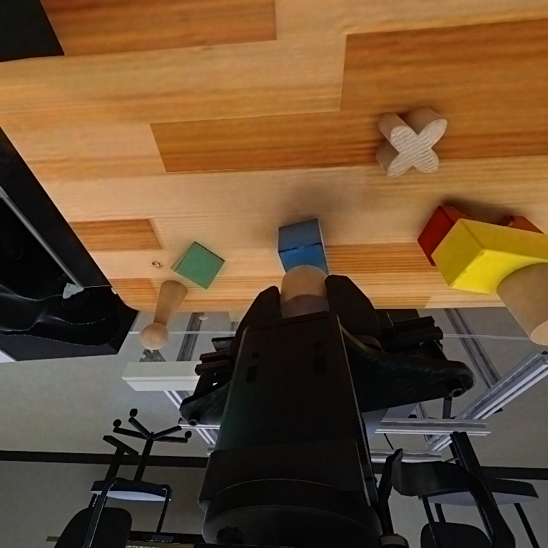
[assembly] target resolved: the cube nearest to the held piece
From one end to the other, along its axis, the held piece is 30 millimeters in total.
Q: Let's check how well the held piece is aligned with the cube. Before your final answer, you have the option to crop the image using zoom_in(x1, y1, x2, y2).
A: zoom_in(190, 210, 350, 370)
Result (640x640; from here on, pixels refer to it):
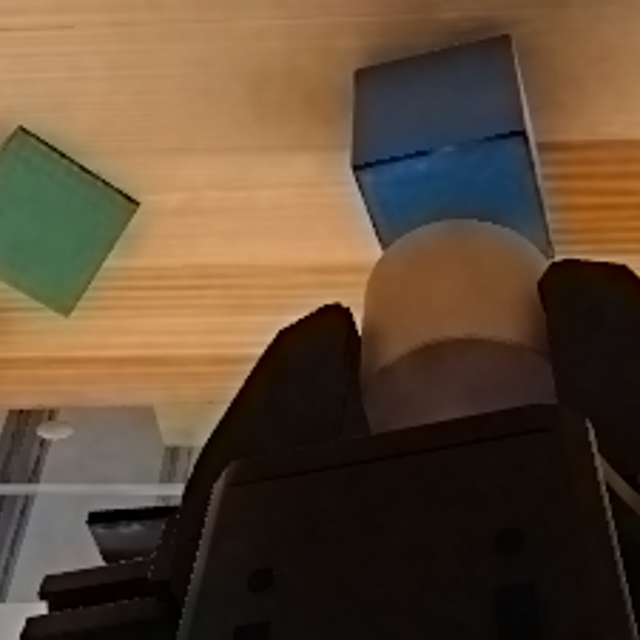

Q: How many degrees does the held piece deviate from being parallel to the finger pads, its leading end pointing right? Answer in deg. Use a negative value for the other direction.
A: 0

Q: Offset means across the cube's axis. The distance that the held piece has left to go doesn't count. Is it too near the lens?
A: Yes

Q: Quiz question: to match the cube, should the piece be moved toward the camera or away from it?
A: Away from it

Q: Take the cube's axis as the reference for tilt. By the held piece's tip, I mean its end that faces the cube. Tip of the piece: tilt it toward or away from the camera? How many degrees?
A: Toward, 14°

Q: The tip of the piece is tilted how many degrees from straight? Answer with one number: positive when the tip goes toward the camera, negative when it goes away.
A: -14°
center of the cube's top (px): [456, 216]
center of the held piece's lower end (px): [460, 302]
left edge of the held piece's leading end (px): [364, 308]
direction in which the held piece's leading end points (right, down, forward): [0.07, -0.49, 0.87]
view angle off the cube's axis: 42°
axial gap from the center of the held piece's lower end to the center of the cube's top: 23 mm
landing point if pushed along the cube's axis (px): [454, 200]
